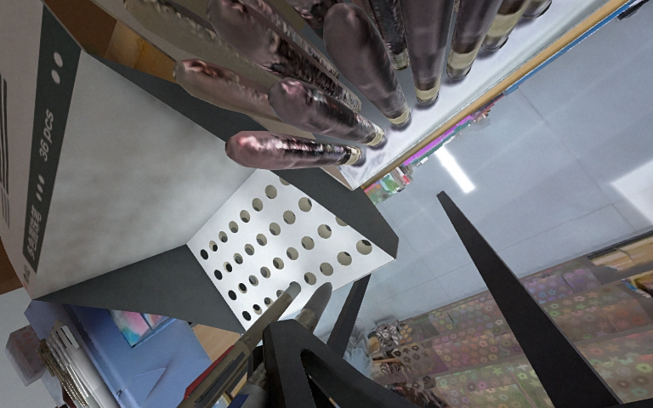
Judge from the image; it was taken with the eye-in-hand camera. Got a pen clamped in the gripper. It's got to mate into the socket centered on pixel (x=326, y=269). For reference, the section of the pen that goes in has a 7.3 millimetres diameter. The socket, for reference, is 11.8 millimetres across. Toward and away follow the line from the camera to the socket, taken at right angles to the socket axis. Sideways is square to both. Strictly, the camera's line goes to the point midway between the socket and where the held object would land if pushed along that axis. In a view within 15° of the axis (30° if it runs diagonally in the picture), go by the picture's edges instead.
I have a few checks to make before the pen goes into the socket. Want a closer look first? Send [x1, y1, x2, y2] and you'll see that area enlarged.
[290, 220, 390, 320]
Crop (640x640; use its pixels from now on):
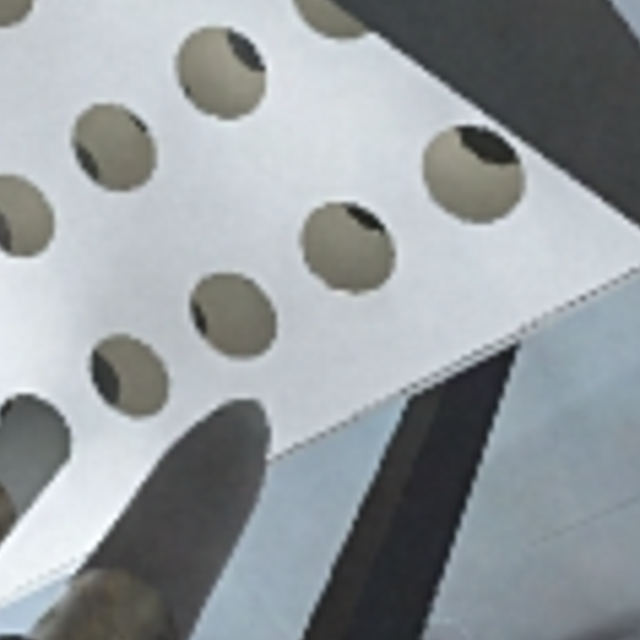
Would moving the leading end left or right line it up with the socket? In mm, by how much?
Left, 8 mm
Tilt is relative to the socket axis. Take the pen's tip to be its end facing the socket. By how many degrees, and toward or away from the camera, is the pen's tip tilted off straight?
15 degrees, away from the camera.
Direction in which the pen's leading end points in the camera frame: [0.24, 0.00, 0.97]
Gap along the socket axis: 12 mm
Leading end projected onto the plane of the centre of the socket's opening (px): [287, 356]
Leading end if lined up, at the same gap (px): [196, 365]
